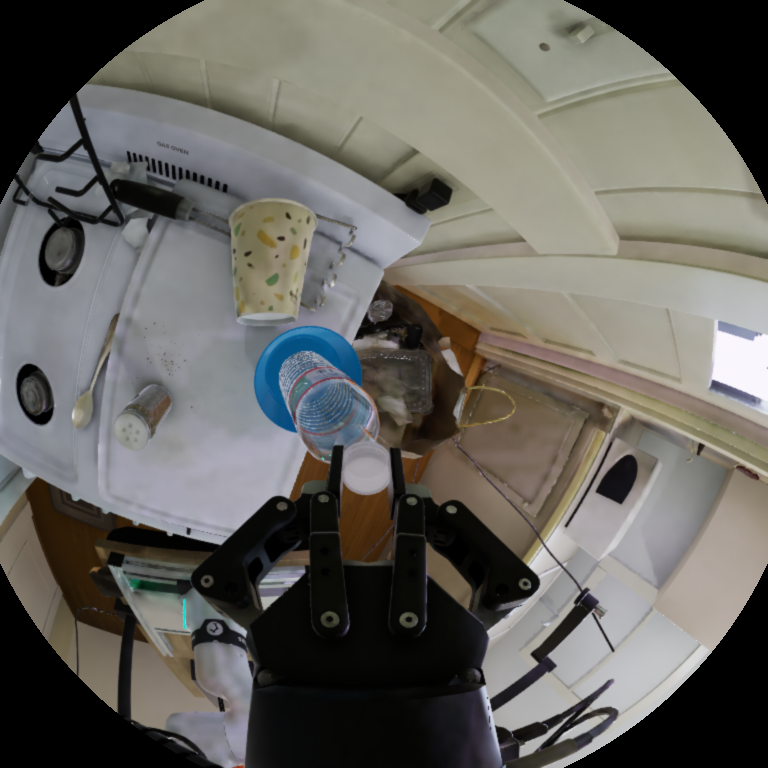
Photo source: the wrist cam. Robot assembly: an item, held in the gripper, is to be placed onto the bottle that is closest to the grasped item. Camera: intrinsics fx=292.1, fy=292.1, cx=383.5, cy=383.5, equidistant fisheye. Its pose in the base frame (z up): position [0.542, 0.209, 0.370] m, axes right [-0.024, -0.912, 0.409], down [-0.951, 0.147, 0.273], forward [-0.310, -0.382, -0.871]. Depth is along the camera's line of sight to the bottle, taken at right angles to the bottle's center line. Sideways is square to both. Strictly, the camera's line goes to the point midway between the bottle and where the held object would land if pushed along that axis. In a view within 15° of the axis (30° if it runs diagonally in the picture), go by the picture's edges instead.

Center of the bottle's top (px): [360, 453]
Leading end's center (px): [366, 461]
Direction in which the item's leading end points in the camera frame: [-0.07, -0.32, 0.95]
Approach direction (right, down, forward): [-0.41, -0.27, 0.87]
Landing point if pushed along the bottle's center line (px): [360, 454]

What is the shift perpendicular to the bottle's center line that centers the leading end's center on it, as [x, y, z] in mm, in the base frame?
[0.7, 0.1, 0.0]

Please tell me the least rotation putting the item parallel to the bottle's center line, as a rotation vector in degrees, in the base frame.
[20, 1, 0]

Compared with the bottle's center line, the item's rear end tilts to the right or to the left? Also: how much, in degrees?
Left, 18.4°

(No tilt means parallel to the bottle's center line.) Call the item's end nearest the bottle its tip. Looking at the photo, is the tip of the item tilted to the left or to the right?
To the right.

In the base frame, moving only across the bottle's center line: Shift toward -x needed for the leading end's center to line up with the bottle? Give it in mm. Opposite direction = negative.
-0.7

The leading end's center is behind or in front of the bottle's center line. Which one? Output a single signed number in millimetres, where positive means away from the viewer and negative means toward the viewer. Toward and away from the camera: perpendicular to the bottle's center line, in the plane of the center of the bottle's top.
0.6
